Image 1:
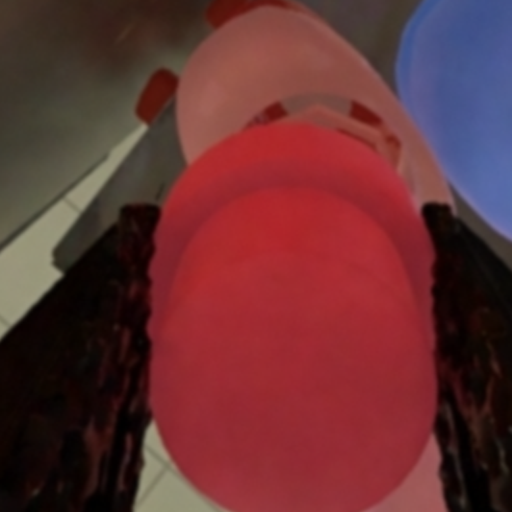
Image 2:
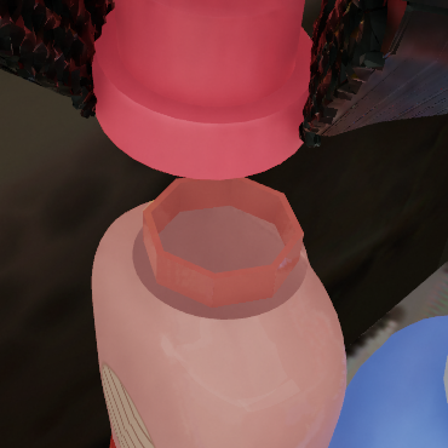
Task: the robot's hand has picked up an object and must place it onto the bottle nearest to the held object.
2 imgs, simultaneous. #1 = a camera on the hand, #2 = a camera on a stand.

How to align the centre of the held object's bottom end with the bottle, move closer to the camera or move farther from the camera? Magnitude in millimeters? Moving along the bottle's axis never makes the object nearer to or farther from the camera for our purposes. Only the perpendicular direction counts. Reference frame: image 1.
Farther, 0.3 mm
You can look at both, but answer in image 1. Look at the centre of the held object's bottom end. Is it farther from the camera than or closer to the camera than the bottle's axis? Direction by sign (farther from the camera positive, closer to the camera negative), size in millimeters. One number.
-0.3
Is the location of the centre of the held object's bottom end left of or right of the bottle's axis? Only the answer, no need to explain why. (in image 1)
Left
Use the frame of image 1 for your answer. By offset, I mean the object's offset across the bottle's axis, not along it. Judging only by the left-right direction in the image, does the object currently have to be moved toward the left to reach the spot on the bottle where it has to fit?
No
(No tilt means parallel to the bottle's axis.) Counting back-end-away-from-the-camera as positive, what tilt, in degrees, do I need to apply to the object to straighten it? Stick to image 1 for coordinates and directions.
-6.9 degrees
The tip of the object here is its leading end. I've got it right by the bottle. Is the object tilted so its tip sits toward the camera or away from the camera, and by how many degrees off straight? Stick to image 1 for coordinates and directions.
Tip toward the camera, 6.9°
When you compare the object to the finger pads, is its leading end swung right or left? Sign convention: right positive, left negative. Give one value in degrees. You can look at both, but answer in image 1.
-0.3
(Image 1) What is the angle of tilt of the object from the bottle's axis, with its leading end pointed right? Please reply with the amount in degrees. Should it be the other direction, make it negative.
-0.1
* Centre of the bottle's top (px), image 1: [318, 203]
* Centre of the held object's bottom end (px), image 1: [290, 259]
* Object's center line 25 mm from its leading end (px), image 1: [292, 382]
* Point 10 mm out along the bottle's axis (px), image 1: [321, 222]
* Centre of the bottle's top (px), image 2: [223, 221]
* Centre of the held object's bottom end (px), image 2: [206, 101]
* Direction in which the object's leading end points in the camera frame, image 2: [-0.17, 0.59, 0.79]
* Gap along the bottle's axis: 26.5 mm
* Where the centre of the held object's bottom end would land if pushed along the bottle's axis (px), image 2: [200, 218]
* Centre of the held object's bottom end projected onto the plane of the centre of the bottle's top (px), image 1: [291, 202]
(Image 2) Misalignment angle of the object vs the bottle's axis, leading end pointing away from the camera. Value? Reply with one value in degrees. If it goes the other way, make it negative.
6.9
